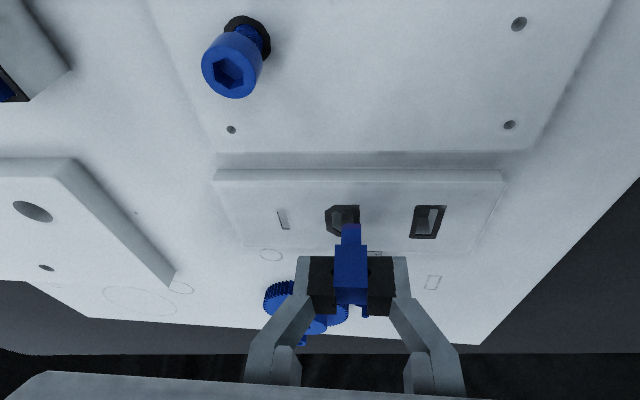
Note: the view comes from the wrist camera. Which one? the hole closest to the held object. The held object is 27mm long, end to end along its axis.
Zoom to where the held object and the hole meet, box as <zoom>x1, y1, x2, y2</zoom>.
<zoom>250, 140, 430, 320</zoom>
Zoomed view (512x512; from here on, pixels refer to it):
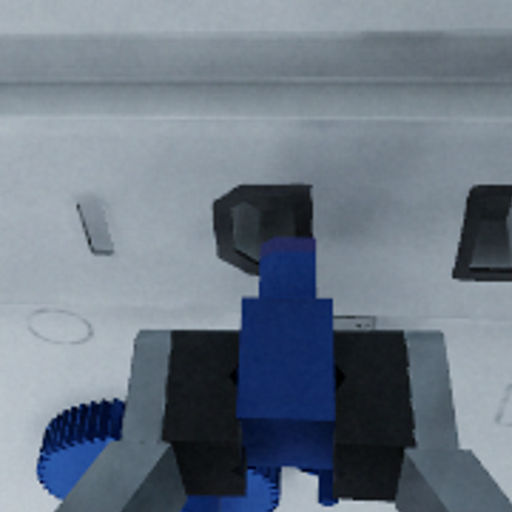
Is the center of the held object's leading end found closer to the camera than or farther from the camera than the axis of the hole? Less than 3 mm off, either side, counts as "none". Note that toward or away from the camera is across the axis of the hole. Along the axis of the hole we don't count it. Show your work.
Leading end at (289, 265), hole at (263, 232)
Gap along the axis ≈ 9.4 mm
Pushed straight in, it lands at (290, 216)
Its miss has a component of 17.7 px closer to the camera
Scale that way ≈ 3.87 px/mm
Offset = 17.7 / 3.87 = 4.6 mm
Final answer: closer
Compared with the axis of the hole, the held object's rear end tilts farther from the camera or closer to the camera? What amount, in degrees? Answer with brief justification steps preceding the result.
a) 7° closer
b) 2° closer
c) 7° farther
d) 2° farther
If it were straight, the held object would be seen about 55° from end-on
It's seen about 62° from end-on
Its rear end leans 62 - 55 = 7° farther from the camera, so its leading end points closer to the camera
Final answer: c
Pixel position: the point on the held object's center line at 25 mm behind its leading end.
(287, 432)
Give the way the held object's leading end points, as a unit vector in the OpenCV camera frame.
[0.07, -0.83, 0.56]
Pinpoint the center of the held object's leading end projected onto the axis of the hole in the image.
(260, 281)
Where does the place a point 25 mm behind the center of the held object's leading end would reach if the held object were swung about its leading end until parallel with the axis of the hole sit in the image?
(283, 422)
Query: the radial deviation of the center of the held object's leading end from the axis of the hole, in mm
6.2 mm
